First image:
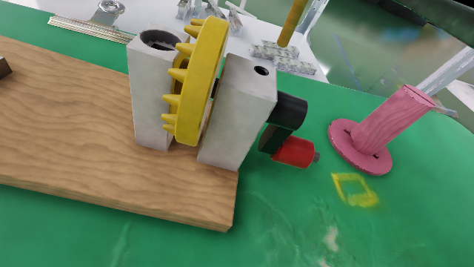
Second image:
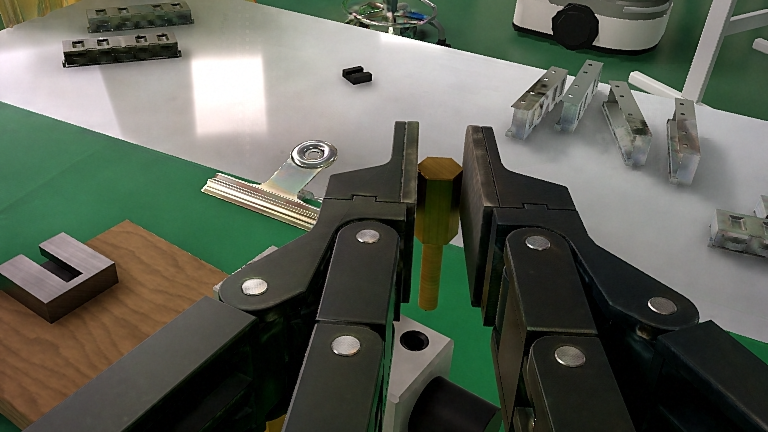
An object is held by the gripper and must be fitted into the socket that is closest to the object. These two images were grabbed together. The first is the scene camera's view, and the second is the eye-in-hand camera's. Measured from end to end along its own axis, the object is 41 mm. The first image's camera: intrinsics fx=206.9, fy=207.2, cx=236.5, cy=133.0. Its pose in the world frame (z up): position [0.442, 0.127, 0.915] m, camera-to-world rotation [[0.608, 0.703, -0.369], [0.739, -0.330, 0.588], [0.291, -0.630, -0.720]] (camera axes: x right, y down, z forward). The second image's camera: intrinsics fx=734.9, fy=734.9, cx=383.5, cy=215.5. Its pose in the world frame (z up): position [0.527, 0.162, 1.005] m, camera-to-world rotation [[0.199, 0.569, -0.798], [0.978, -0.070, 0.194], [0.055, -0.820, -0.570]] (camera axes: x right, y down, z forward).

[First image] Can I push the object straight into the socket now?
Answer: Not yet. Move the object 3 mm left. Then push it straight in.
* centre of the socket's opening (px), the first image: x=261, y=70
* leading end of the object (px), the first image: x=281, y=45
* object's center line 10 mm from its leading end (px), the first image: x=291, y=22
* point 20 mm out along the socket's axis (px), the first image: x=279, y=30
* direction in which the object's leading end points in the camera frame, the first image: [-0.26, 0.64, 0.72]
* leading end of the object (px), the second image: x=427, y=306
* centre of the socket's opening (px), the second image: x=414, y=340
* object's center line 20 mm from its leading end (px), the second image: x=433, y=243
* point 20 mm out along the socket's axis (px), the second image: x=420, y=283
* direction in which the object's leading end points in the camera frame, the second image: [-0.03, 0.83, 0.56]
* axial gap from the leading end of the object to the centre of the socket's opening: 15 mm
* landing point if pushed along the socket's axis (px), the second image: x=422, y=348
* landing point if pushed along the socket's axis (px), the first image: x=267, y=73
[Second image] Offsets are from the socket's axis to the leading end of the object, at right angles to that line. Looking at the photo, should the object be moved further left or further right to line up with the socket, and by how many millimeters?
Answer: Further left, 2 mm
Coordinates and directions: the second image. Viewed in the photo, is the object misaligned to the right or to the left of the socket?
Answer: Right
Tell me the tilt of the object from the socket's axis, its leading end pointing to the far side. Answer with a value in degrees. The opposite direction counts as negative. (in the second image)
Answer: -1
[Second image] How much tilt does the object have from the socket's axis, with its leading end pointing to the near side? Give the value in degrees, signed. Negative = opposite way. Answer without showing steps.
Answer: 1
